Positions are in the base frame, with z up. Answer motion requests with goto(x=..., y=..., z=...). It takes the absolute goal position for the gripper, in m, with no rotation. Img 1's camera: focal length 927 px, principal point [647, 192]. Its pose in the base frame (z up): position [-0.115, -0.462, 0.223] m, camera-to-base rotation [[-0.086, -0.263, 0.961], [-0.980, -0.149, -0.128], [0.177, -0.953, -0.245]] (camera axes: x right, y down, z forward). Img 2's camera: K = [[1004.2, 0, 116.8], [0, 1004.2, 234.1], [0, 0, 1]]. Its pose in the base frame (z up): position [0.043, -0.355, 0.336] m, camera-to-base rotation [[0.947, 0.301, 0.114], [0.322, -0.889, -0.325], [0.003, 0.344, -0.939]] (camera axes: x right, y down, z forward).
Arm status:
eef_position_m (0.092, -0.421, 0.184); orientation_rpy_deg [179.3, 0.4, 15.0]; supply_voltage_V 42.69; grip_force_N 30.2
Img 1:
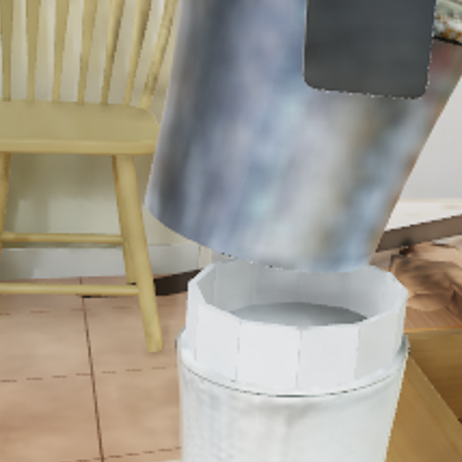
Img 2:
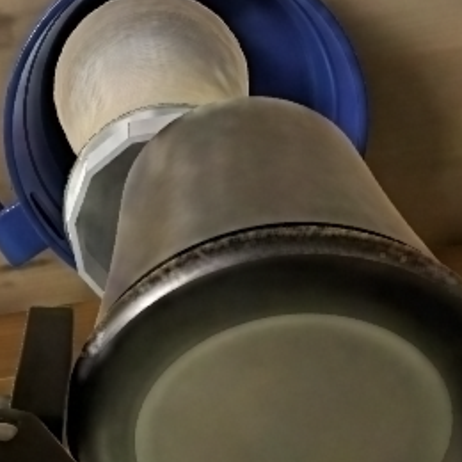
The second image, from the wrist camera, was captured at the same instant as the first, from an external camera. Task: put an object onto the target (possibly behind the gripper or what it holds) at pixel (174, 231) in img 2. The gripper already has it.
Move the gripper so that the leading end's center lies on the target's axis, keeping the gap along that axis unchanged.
goto(x=0.082, y=-0.433, z=0.184)
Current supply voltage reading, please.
42.69 V
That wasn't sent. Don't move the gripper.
goto(x=0.092, y=-0.421, z=0.184)
